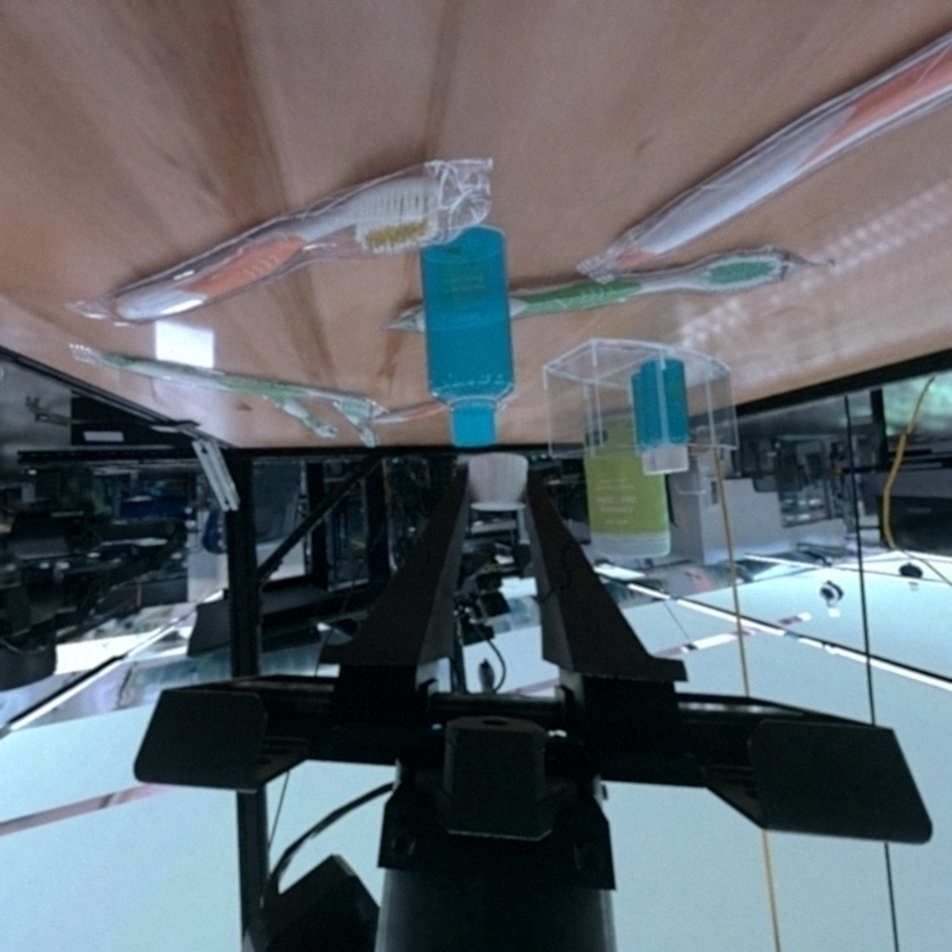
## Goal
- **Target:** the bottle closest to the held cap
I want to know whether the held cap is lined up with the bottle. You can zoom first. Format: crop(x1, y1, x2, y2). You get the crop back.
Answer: crop(400, 370, 560, 530)
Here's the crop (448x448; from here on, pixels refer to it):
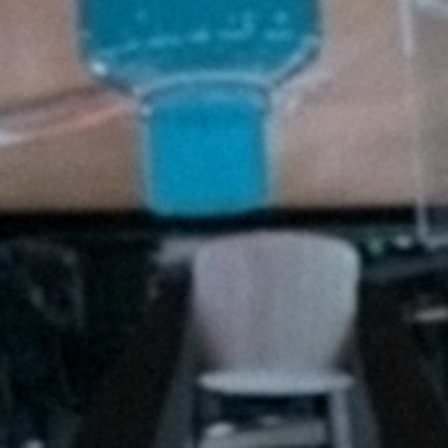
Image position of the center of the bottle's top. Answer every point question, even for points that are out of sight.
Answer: (211, 204)
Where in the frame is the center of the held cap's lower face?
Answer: (275, 256)
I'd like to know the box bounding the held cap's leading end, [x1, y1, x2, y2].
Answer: [195, 233, 356, 275]
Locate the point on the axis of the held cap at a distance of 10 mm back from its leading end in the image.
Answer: (275, 324)
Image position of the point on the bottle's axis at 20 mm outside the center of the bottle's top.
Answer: (219, 340)
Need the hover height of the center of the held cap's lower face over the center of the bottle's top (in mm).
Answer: 8.5
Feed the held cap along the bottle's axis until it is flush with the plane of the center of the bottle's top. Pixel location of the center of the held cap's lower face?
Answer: (271, 197)
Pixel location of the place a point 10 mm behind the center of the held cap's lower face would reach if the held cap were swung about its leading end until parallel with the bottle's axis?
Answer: (279, 325)
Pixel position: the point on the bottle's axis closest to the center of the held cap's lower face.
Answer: (214, 261)
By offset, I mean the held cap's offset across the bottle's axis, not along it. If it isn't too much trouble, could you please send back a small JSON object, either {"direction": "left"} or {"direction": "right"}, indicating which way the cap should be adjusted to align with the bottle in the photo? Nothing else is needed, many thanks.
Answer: {"direction": "left"}
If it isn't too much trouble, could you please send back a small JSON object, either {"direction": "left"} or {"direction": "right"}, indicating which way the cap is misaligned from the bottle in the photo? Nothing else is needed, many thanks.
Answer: {"direction": "right"}
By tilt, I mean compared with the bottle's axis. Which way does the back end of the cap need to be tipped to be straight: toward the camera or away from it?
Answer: The back end needs to be tipped away from the camera.
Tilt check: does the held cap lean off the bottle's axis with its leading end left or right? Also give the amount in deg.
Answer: 4° right
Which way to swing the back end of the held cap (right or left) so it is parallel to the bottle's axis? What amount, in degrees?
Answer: 4° right
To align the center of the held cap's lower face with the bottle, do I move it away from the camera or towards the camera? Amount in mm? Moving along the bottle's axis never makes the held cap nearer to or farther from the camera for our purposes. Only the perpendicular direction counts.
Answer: Hard to tell from this view: somewhere between 4.0 mm towards and 7.0 mm away. A closer look or another angle would help.
